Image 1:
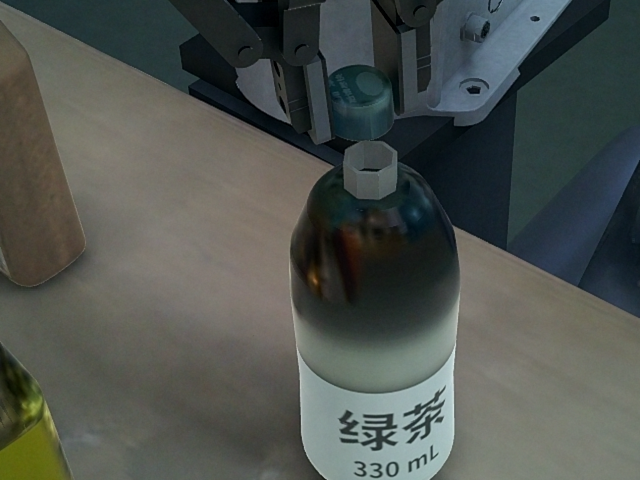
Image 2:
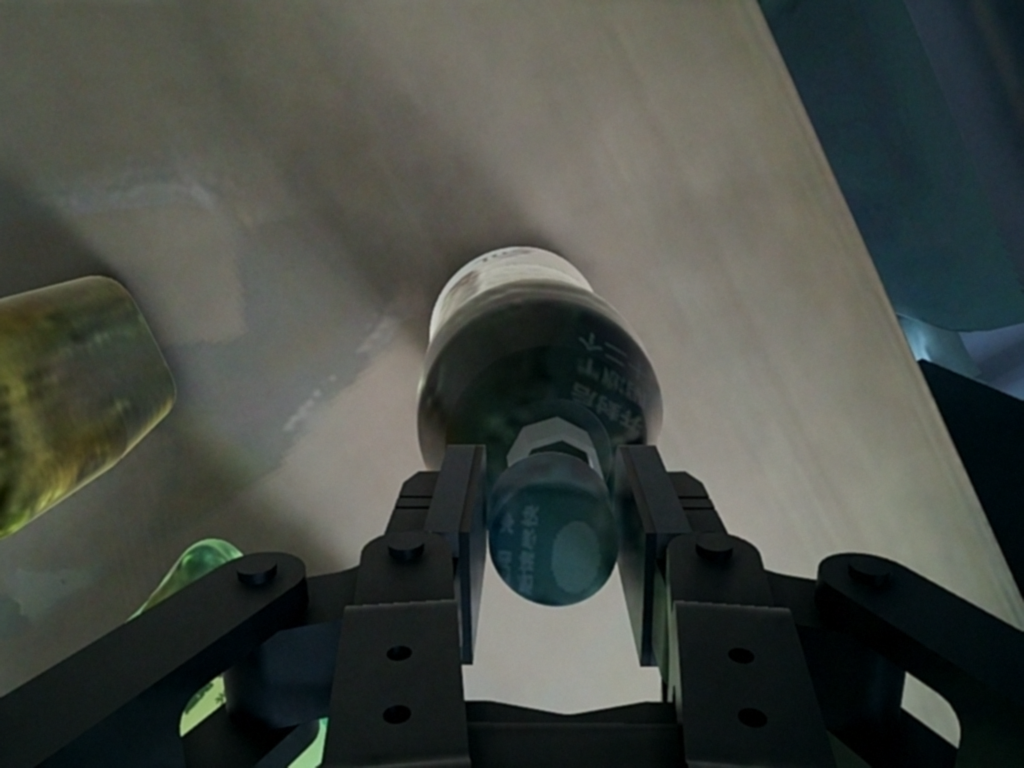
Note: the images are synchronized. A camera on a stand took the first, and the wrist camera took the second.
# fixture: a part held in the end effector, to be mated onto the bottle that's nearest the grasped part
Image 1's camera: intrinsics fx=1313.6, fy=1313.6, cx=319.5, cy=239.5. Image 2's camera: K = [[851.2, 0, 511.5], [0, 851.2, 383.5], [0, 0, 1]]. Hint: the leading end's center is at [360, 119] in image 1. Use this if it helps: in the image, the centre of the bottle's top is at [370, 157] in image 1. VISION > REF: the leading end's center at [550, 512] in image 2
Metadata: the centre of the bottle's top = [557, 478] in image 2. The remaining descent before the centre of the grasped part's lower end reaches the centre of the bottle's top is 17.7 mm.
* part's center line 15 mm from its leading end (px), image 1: [357, 85]
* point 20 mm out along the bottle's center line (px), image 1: [368, 112]
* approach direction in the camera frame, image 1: [0.05, 0.73, 0.68]
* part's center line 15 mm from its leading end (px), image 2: [553, 548]
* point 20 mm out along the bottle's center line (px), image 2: [568, 516]
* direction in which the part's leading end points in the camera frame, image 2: [0.00, -0.26, 0.97]
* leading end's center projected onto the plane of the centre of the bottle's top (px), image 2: [542, 479]
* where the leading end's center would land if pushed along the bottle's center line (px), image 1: [362, 159]
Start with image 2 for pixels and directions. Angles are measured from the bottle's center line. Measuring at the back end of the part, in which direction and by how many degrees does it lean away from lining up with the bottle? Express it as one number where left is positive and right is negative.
+3°
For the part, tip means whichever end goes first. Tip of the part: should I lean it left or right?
Left.
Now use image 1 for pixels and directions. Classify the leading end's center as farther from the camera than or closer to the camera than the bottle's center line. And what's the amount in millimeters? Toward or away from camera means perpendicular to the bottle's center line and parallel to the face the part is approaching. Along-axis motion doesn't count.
closer, 1 mm
